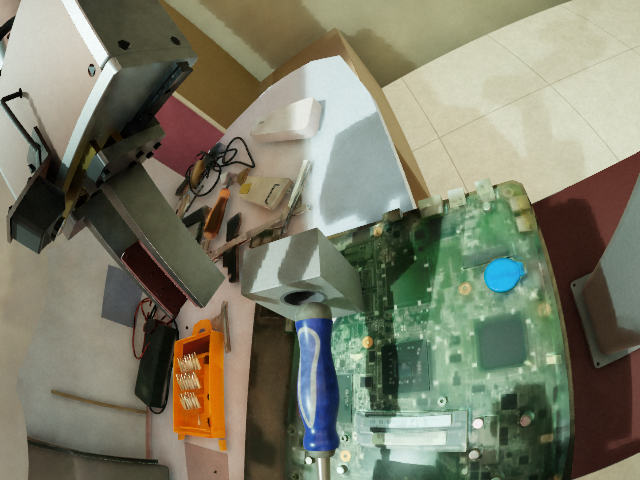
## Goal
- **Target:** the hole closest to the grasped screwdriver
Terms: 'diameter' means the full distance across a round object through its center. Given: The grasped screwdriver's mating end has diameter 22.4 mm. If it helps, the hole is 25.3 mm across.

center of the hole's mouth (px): (303, 298)
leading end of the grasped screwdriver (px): (313, 303)
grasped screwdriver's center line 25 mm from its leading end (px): (315, 343)
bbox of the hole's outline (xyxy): [283, 291, 323, 305]
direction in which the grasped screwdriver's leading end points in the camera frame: [-0.06, -0.88, 0.47]
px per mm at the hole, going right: 1.6
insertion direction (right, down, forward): [-0.05, -0.84, 0.54]
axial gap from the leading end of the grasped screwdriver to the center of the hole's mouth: 4.2 mm
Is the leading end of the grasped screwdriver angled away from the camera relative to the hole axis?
no
